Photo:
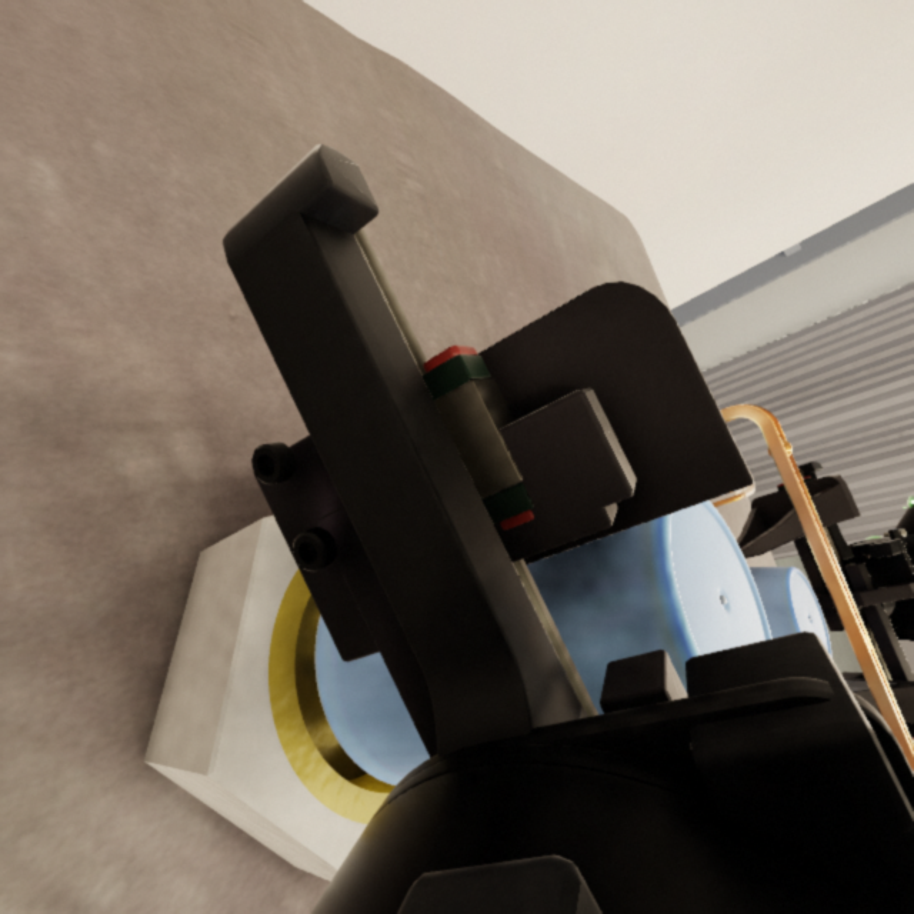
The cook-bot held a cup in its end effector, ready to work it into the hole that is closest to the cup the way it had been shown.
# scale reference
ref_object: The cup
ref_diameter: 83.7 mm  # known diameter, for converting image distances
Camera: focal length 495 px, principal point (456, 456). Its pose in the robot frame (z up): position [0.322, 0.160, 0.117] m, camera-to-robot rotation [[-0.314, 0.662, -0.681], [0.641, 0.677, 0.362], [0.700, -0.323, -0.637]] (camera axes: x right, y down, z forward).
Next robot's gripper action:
It's lined up and straight, so push it straight in.
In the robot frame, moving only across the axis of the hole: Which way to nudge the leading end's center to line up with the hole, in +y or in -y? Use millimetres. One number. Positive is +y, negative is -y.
0.5
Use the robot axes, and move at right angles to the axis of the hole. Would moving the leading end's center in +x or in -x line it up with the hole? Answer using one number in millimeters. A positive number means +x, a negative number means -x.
0.8
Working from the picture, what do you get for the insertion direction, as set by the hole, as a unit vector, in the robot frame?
[0.00, 0.00, -1.00]
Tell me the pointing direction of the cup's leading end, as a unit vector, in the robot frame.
[0.02, 0.01, -1.00]
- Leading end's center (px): (418, 648)
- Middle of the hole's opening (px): (403, 652)
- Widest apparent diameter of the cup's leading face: 251 px
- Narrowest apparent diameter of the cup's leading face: 181 px
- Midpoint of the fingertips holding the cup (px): (644, 589)
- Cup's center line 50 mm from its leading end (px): (527, 631)
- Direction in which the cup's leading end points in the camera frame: [-0.70, 0.34, 0.63]
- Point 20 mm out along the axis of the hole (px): (439, 648)
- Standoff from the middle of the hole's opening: 8.7 mm
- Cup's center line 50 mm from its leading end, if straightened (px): (527, 635)
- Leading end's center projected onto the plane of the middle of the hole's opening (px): (403, 650)
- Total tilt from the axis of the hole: 1°
